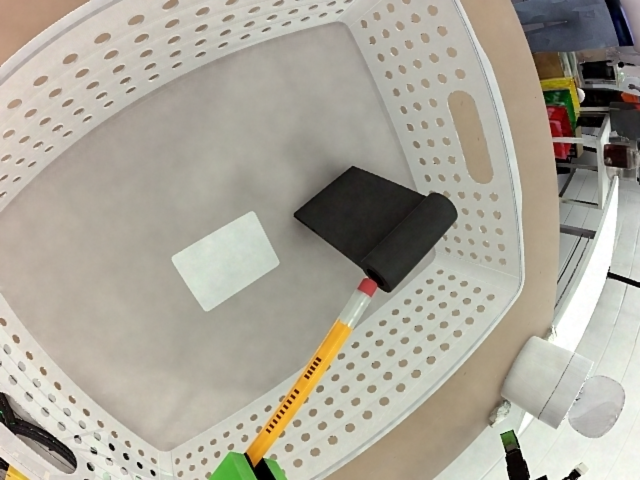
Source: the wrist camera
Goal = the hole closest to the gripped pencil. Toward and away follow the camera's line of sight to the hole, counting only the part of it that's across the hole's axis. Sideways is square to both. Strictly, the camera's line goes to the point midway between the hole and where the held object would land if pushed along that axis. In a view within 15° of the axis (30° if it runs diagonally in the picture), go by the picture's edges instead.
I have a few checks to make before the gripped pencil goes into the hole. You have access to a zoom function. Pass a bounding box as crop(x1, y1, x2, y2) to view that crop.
crop(300, 250, 410, 360)
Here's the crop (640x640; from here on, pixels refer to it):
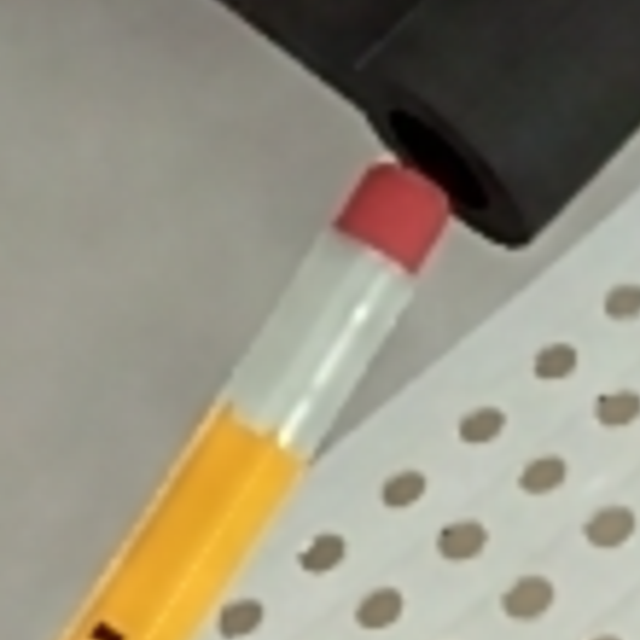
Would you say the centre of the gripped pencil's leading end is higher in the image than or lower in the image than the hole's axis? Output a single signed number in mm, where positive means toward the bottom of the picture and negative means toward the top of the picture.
0.0
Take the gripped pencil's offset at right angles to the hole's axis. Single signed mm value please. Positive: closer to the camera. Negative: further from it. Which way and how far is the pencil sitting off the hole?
4.9
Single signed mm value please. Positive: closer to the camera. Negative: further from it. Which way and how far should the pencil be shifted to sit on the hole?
-4.9
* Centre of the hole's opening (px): (437, 160)
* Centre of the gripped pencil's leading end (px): (416, 180)
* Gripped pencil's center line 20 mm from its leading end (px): (260, 434)
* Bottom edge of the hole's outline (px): (485, 209)
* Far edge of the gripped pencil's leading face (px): (409, 186)
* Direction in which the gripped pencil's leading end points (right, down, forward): [0.54, -0.82, 0.21]
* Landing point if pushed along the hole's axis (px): (450, 146)
